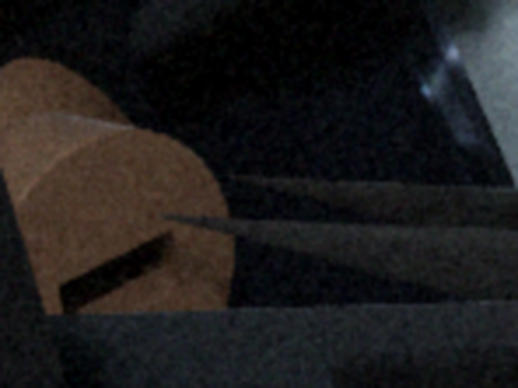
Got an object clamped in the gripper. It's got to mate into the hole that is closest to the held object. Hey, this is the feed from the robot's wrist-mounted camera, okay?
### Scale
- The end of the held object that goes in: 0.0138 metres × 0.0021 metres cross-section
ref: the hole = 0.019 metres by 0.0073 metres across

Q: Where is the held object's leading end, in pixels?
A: [195, 195]

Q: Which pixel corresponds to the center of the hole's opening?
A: [122, 281]

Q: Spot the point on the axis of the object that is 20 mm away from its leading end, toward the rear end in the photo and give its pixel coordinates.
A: [322, 214]

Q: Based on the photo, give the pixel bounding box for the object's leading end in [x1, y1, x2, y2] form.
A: [159, 173, 229, 218]

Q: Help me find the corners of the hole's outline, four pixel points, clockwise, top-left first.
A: [56, 286], [172, 228], [182, 276], [68, 337]

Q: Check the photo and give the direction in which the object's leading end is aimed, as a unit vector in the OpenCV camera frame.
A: [-0.74, -0.06, 0.67]

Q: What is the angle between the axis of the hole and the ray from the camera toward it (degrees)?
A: 39

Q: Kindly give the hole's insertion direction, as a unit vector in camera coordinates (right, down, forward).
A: [-0.64, -0.11, 0.76]

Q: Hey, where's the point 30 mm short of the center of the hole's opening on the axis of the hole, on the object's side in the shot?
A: [284, 347]

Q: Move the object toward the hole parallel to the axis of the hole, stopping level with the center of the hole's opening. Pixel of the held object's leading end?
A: [167, 187]

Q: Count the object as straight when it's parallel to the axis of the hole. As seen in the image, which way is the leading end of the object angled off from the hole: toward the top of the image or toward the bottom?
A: bottom

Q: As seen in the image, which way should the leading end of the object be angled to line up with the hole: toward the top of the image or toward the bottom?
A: top

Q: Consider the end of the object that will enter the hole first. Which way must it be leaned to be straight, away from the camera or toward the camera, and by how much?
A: Away from the camera, 6°

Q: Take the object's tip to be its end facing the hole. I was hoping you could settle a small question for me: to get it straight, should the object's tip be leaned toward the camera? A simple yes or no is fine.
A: No

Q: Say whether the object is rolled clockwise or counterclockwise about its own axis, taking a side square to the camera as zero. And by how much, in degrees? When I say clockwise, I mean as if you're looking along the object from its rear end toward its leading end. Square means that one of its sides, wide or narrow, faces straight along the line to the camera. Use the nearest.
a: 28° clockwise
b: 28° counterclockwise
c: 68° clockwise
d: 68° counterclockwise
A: b

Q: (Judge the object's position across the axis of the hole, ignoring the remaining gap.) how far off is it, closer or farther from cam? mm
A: farther, 2.2 mm

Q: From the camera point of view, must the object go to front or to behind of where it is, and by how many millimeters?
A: To front, 2.2 mm
